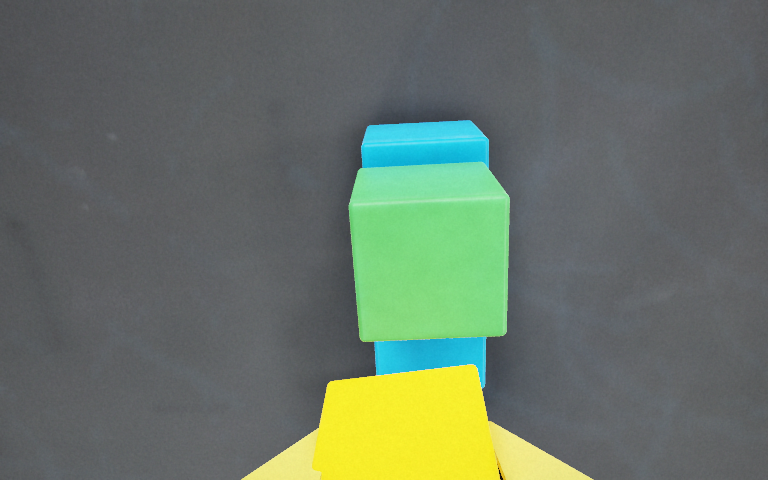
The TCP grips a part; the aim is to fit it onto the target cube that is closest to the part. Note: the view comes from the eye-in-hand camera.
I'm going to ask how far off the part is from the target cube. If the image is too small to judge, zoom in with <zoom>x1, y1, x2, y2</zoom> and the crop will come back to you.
<zoom>200, 160, 520, 480</zoom>
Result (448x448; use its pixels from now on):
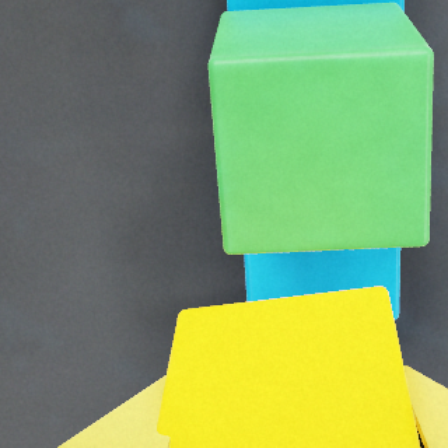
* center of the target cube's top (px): (322, 258)
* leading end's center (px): (296, 375)
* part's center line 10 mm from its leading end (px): (297, 428)
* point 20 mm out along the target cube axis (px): (330, 322)
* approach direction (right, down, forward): [0.01, -0.35, 0.94]
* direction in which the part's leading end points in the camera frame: [0.03, -0.40, 0.92]
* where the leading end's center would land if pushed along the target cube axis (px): (290, 257)
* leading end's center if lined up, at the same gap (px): (337, 377)
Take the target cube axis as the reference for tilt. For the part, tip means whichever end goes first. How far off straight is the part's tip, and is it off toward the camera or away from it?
3°, toward the camera
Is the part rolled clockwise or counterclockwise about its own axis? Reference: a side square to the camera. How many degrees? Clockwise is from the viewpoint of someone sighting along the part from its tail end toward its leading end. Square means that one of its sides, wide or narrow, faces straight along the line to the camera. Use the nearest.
counterclockwise, 8°
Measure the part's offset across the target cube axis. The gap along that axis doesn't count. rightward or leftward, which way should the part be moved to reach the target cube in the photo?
rightward
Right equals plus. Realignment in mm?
6.0 mm
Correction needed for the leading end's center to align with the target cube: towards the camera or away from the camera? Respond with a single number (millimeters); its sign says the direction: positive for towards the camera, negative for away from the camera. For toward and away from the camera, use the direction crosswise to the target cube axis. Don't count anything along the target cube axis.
-0.9
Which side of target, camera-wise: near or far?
Near.
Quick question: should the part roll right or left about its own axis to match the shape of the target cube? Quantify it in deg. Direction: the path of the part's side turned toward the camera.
right, 7°
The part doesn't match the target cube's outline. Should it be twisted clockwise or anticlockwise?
clockwise
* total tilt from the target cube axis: 3°
